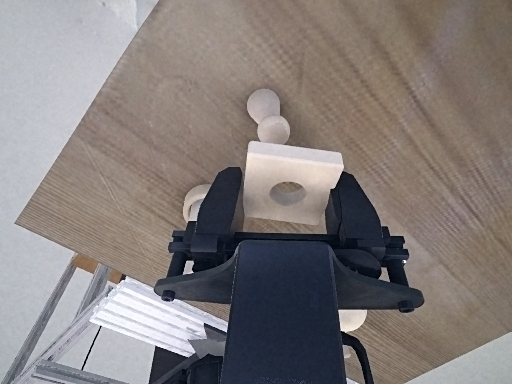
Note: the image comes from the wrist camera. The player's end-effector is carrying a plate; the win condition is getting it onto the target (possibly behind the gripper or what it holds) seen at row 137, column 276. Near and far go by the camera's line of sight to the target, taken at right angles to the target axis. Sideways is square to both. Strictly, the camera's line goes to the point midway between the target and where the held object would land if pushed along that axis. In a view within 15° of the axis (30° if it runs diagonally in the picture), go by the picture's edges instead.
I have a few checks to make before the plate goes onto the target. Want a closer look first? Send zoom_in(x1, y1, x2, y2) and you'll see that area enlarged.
zoom_in(210, 100, 380, 270)
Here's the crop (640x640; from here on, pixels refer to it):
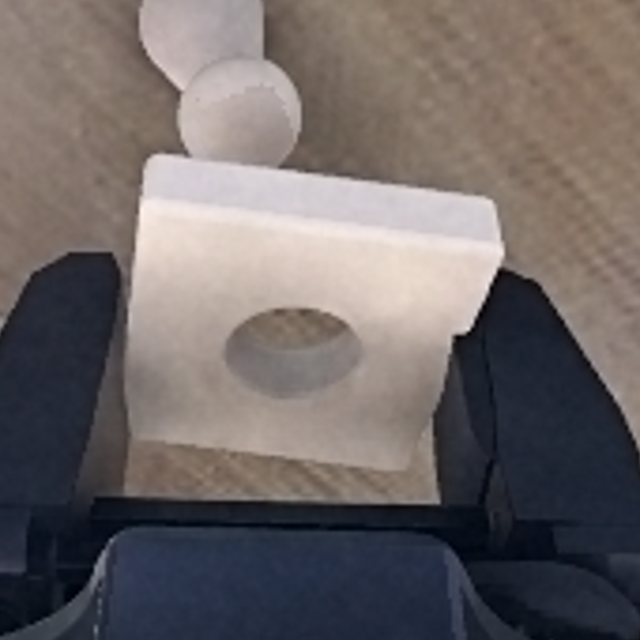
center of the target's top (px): (248,141)
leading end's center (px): (290,299)
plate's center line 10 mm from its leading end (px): (290,354)
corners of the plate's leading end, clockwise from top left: (147,146), (499,191), (403,420), (121,386)
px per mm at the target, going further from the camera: 5.9
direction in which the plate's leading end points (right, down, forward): [0.07, -0.74, 0.66]
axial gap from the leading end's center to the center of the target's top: 32.2 mm
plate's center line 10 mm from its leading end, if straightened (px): (305,339)
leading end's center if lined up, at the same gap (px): (287,238)
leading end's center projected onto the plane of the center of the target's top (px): (252,196)
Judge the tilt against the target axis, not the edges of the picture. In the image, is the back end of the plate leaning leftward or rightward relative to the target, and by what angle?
Leftward, 14°
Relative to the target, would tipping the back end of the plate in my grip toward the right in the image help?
Yes
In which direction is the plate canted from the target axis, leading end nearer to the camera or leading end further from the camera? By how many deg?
nearer, 10 deg
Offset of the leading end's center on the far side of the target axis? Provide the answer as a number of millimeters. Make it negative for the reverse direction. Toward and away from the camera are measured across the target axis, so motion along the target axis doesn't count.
+9.2
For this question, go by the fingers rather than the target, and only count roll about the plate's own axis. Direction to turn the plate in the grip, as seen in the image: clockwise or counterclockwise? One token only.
counterclockwise
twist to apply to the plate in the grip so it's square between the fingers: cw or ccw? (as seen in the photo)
ccw
